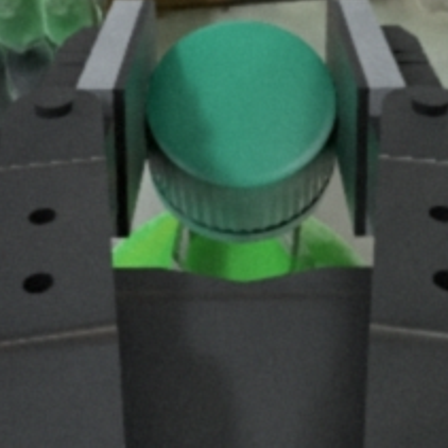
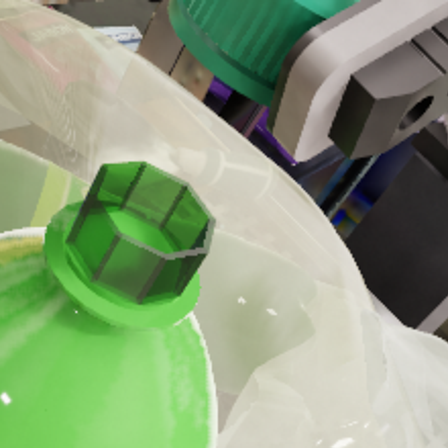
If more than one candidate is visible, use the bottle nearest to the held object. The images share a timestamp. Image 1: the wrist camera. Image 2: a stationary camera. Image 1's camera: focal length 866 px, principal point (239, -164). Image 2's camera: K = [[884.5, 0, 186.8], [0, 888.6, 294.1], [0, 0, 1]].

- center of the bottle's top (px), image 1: (237, 239)
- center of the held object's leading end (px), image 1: (241, 150)
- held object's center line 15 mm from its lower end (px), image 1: (241, 99)
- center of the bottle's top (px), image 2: (154, 207)
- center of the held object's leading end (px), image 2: (253, 50)
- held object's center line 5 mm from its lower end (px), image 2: (270, 25)
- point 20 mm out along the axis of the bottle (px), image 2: (202, 125)
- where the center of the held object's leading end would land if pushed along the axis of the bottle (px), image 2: (164, 203)
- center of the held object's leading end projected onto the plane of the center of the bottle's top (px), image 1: (238, 254)

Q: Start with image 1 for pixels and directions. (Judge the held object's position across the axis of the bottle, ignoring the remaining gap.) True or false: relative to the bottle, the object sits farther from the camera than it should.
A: False

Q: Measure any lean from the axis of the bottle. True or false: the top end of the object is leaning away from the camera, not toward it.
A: False

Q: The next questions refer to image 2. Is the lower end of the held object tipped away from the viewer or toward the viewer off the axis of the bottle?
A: toward

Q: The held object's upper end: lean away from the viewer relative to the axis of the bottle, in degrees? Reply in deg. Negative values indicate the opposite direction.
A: 2
